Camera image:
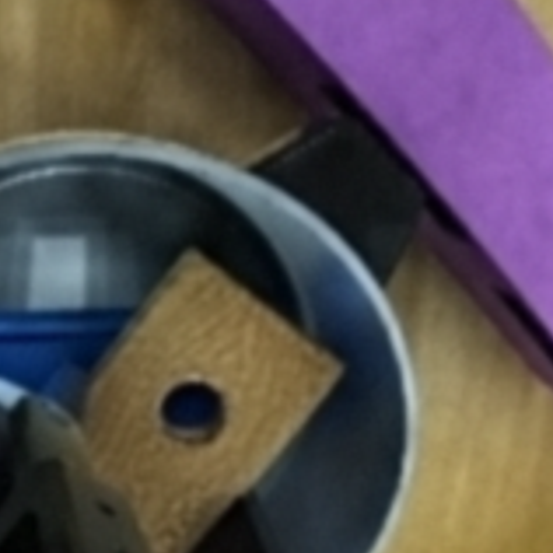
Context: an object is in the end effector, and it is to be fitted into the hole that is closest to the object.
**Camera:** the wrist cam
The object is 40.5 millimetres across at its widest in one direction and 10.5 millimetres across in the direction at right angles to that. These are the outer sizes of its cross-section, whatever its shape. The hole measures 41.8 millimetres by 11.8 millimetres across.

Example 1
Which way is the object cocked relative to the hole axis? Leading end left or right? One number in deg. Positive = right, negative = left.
-7
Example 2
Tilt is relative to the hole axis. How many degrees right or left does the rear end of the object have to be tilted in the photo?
7° left.
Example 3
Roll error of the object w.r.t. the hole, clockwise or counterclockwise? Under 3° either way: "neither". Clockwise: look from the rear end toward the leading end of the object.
counterclockwise
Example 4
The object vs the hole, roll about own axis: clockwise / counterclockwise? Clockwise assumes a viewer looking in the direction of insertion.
counterclockwise
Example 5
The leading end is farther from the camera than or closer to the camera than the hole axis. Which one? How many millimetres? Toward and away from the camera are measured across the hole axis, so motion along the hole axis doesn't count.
Unclear from this view: probably between 10.0 mm closer and 4.0 mm farther. A closer look or another angle would help.
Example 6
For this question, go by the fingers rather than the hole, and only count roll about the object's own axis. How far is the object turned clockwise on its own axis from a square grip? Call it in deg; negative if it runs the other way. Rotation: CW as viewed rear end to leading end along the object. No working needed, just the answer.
-1
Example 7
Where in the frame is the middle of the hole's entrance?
(399, 166)
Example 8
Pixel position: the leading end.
(269, 305)
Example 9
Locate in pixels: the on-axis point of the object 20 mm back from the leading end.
(209, 381)
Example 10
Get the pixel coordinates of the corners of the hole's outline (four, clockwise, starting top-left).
(327, 96), (348, 97), (467, 236), (441, 225)
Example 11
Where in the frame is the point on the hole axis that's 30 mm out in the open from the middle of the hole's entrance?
(304, 267)
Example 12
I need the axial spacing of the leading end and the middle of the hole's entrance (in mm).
40.9
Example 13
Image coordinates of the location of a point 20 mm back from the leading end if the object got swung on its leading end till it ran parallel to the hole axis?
(201, 374)
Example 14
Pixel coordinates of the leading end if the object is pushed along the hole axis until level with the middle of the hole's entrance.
(403, 164)
